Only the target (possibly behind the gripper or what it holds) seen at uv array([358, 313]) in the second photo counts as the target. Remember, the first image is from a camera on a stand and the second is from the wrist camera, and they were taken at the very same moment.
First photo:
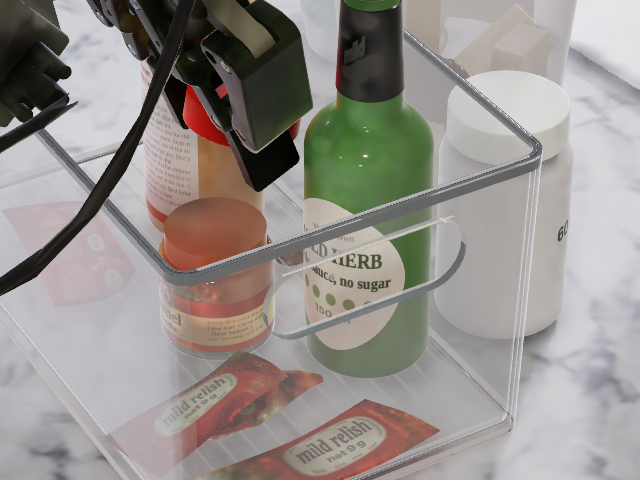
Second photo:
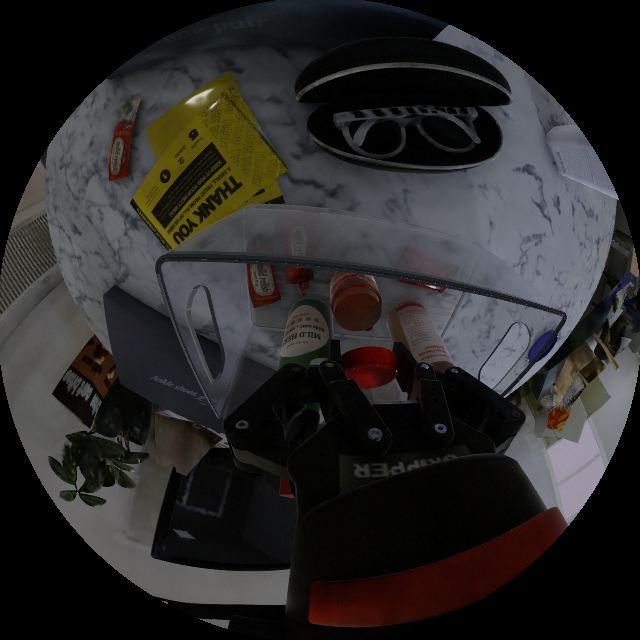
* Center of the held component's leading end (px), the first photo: [241, 122]
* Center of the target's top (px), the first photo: [215, 226]
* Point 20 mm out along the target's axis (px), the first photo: [213, 183]
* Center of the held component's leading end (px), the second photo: [366, 362]
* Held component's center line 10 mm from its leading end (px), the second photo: [367, 374]
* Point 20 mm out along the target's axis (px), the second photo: [361, 329]
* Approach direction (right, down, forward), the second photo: [0.02, -0.63, 0.78]
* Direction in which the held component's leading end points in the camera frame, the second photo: [0.02, -0.76, 0.65]
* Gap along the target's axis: 39.9 mm
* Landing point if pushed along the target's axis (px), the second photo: [360, 327]
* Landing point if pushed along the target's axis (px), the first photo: [242, 208]
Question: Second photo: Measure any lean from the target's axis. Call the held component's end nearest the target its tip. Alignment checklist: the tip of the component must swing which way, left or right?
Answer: left
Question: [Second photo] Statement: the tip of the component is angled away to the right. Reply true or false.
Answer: true
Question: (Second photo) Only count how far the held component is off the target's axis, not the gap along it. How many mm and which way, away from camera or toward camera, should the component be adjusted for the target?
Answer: 15.7 mm toward the camera.
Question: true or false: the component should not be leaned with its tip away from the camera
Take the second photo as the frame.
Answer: false
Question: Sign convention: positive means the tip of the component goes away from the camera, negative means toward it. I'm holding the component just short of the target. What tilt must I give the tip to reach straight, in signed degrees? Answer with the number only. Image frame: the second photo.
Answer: 10.7
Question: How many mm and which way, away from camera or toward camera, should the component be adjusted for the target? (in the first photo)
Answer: 11.4 mm toward the camera.
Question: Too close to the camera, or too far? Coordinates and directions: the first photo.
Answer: Too far.
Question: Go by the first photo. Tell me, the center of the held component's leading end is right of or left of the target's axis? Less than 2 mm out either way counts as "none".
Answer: Right
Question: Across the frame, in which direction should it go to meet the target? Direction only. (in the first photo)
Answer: left
